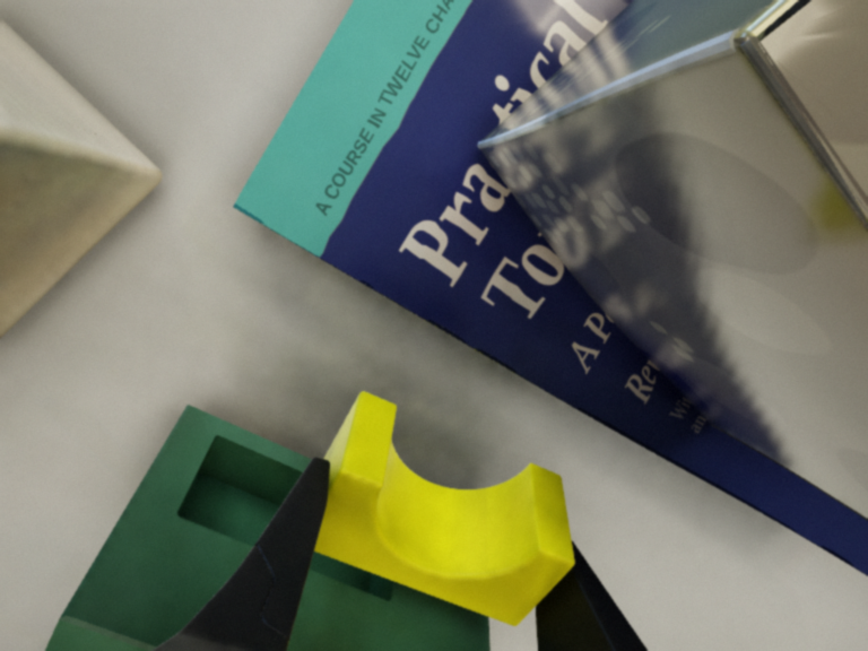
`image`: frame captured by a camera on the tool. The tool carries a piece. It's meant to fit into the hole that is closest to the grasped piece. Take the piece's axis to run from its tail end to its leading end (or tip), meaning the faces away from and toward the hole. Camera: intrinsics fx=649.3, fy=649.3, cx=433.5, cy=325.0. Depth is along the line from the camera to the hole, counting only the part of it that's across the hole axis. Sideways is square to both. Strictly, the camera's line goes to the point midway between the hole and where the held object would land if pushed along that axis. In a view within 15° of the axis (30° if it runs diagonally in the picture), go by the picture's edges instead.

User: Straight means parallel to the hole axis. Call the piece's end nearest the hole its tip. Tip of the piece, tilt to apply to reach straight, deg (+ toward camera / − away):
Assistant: 2°
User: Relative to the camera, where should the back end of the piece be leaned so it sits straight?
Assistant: Away from the camera
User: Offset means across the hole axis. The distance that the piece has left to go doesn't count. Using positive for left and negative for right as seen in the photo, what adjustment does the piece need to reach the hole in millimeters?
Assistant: +29.3 mm
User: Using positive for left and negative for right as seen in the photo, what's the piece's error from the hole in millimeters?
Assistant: -29.3 mm
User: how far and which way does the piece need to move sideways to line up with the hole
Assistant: 29.3 mm left
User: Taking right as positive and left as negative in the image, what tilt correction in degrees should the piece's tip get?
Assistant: -3°
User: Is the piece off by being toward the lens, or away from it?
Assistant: Toward the lens, 1.2 mm.
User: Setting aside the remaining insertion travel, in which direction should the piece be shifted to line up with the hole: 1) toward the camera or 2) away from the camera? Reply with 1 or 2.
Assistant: 2
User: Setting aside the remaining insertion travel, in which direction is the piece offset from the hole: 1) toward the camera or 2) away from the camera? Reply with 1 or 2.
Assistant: 1
